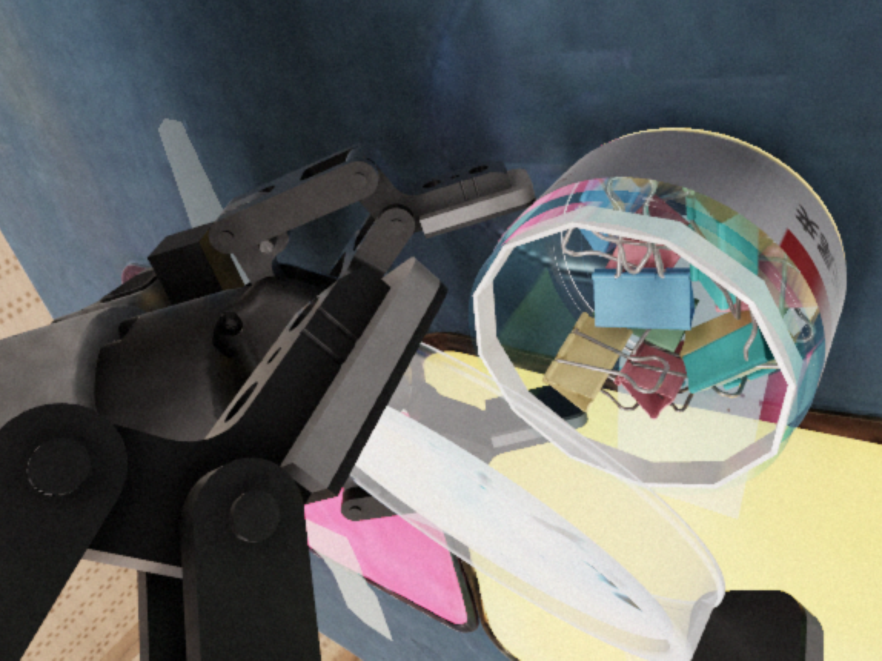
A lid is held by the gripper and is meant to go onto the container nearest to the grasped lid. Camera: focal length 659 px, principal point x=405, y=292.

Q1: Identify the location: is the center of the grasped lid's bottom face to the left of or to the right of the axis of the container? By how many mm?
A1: 13.2 mm left
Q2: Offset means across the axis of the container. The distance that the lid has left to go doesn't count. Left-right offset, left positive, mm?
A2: 13.2 mm
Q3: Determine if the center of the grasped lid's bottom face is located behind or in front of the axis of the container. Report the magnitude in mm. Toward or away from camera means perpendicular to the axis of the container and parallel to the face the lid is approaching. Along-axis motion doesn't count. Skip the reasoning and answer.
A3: 17.0 mm in front
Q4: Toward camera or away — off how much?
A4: 17.0 mm toward the camera.
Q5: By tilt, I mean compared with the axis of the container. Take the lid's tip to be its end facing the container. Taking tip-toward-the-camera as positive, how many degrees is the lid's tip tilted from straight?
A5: 19.4 degrees
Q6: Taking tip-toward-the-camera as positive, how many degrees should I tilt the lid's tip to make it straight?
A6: -19.4 degrees
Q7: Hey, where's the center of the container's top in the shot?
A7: x=611, y=367
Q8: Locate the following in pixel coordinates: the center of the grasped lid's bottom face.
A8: x=480, y=462
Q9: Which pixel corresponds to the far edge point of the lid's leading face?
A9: x=459, y=498
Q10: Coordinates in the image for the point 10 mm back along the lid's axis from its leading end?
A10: x=456, y=502
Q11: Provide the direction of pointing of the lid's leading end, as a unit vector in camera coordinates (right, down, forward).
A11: [0.55, -0.75, 0.37]
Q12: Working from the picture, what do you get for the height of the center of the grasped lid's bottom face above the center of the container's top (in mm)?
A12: 64.6
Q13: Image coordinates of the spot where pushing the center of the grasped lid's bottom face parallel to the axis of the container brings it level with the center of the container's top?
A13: x=596, y=306
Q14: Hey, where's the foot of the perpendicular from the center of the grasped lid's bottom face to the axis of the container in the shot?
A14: x=506, y=531
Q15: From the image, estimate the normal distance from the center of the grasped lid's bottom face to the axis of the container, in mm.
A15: 21.5
